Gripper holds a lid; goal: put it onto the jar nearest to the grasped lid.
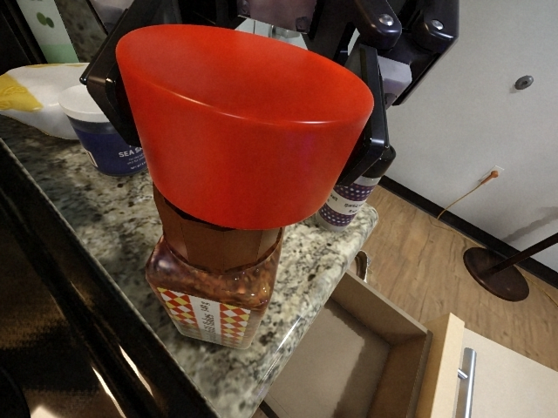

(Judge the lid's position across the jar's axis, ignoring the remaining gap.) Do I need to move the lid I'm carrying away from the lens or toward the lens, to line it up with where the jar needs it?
I need to move it away from the lens.
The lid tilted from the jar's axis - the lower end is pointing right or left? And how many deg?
left, 1°
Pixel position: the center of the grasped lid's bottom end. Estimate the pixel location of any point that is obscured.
(246,163)
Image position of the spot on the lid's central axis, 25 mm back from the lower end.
(256,77)
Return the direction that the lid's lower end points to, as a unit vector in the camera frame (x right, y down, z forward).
[-0.20, 0.66, 0.73]
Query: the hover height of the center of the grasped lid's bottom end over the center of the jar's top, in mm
10.8 mm
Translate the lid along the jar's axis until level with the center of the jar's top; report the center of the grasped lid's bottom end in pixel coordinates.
(244,187)
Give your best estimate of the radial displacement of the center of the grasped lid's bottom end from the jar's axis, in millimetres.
8.6 mm
